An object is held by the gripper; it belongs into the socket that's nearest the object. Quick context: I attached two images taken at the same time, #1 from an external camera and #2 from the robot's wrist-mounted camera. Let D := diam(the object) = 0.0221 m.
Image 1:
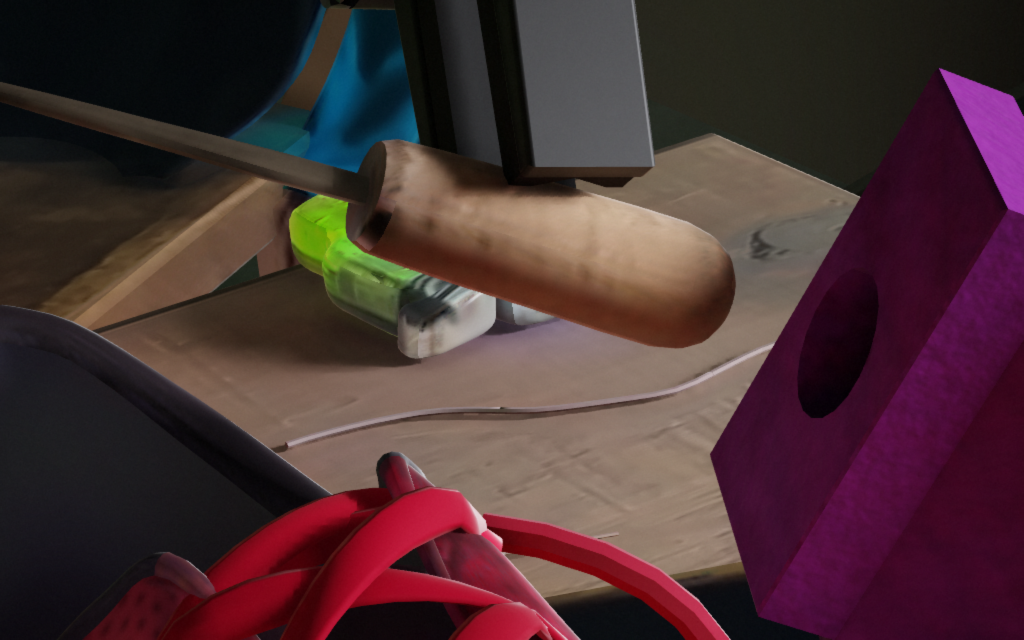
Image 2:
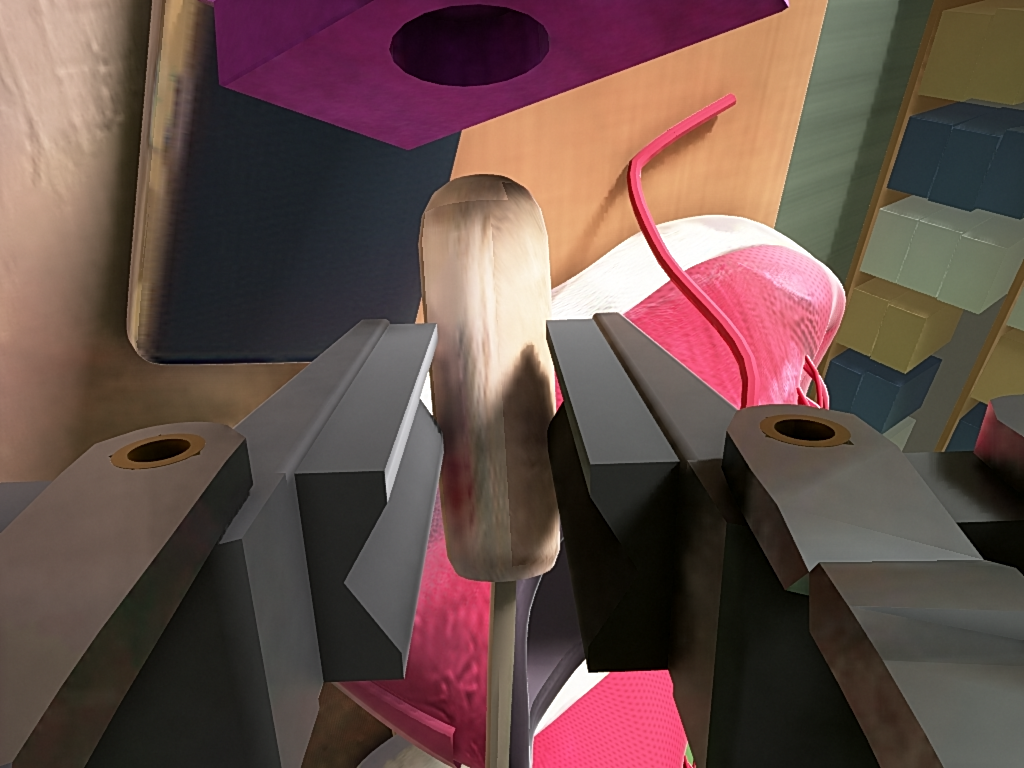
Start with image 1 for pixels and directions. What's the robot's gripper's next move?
It's lined up and straight, so push it straight in.
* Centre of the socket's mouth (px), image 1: (837, 342)
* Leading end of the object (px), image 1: (723, 301)
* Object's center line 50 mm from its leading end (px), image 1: (461, 220)
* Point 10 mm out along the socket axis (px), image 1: (787, 325)
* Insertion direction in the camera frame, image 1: [0.90, 0.30, 0.32]
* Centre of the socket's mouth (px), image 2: (470, 50)
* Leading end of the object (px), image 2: (479, 179)
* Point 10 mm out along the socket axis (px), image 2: (474, 107)
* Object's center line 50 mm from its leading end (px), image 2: (498, 467)
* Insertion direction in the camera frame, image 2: [-0.07, -1.00, 0.01]
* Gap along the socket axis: 22.7 mm
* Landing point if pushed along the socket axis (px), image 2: (470, 48)
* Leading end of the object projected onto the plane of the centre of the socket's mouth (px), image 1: (837, 340)
